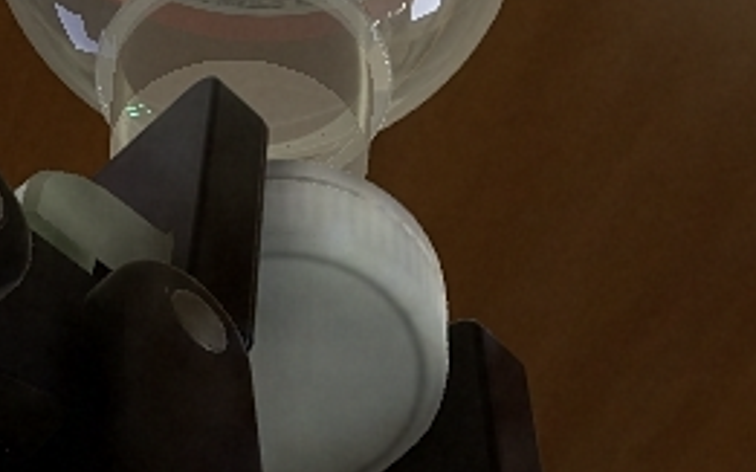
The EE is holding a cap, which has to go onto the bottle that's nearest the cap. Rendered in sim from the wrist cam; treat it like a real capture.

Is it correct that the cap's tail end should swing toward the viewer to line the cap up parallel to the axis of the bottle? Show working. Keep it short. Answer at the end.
Leading end at (282, 301)
10 mm back along its center line: (280, 364)
If it were straight, that would be at (279, 388)
The difference has a component of 20.2 px toward the viewer
At about 7.96 px/mm, that's 20.2 / 7.96 = 2.5 mm
Its tail end leans asin(2.5 / 10) = 14° that way, so its leading end points away from the viewer
So: no
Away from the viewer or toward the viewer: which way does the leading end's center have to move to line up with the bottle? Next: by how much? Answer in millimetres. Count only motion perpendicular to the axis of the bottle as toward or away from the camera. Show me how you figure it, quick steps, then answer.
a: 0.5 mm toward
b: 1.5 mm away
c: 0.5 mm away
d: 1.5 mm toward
Leading end at (282, 301), bottle at (238, 159)
Gap along the axis ≈ 16.8 mm
Pushed straight on, it lands at (286, 172)
Its miss has a component of 11.4 px away from the viewer
Scale that way ≈ 7.77 px/mm
Offset = 11.4 / 7.77 = 1.5 mm
So: d
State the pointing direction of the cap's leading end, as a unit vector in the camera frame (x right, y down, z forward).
[0.02, -0.41, 0.91]
